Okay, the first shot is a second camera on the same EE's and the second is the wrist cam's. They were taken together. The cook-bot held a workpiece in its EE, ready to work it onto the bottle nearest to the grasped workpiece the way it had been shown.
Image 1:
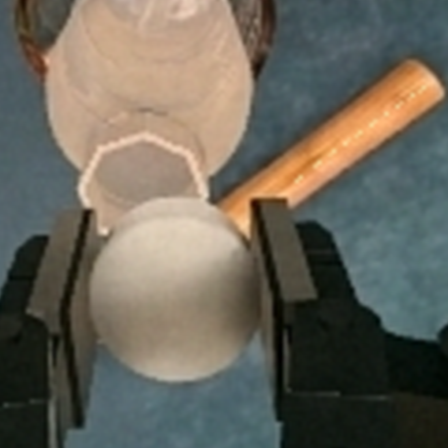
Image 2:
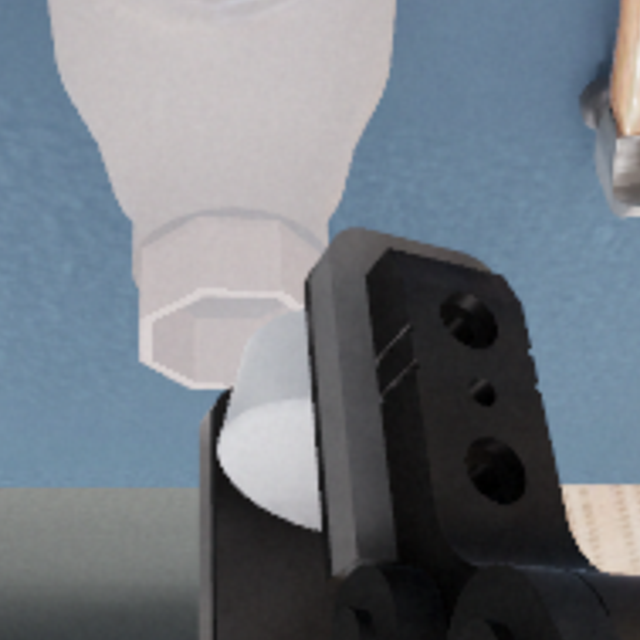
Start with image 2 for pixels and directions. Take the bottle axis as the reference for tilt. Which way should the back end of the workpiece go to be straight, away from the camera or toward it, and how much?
Away from the camera, 6 degrees.
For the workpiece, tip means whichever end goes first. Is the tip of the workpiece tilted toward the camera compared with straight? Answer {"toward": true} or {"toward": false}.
{"toward": false}
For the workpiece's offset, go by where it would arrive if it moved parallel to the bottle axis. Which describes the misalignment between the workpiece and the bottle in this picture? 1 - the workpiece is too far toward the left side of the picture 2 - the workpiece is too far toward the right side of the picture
2
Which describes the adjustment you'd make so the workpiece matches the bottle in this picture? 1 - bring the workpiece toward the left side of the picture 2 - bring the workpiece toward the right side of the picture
1
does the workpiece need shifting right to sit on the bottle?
no
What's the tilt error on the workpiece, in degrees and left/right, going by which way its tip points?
14° right
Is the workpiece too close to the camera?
No.
